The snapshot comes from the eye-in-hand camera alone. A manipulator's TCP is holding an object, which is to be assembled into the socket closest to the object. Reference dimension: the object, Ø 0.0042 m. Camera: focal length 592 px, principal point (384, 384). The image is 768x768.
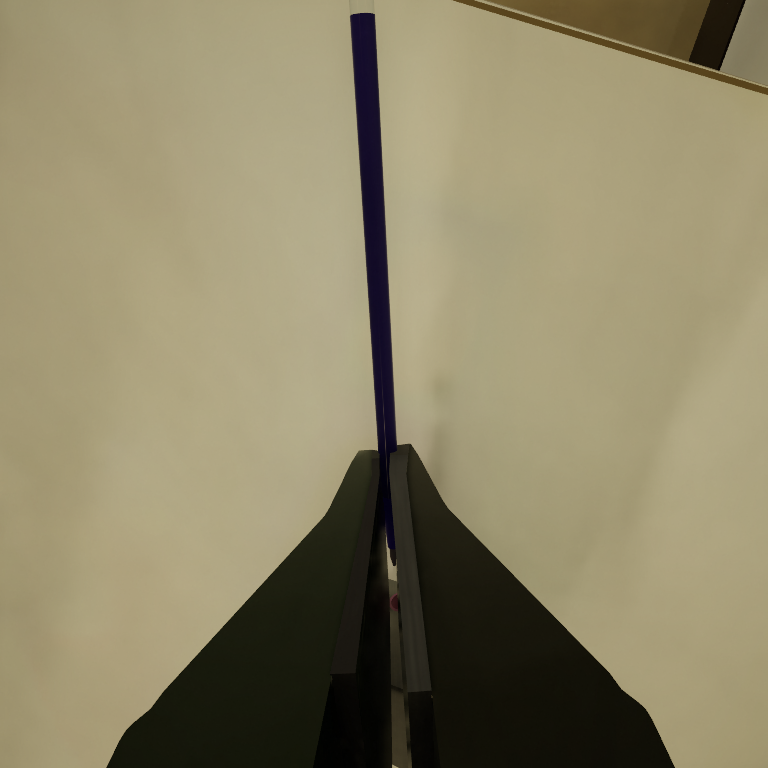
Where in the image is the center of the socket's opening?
(401, 601)
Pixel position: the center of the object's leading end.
(394, 565)
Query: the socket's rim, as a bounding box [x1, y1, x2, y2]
[391, 593, 412, 609]
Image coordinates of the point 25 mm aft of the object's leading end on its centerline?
(388, 471)
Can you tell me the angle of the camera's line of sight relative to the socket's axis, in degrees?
46
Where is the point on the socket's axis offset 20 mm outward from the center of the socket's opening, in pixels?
(385, 533)
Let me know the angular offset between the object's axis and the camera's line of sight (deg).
50
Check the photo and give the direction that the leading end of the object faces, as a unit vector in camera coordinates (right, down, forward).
[0.05, 0.92, 0.38]
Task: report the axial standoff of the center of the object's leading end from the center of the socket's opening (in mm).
8.4
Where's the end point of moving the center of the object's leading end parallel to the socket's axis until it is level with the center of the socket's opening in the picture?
(401, 592)
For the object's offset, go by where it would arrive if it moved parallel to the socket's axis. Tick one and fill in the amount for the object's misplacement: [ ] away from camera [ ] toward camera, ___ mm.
Away from camera, 2.8 mm
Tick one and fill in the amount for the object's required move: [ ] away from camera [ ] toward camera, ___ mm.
Toward camera, 2.8 mm
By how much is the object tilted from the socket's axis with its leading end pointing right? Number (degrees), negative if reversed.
-8
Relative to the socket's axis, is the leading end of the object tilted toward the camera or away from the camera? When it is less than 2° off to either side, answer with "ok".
ok
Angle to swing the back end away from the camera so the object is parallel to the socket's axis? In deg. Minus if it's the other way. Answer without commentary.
-1
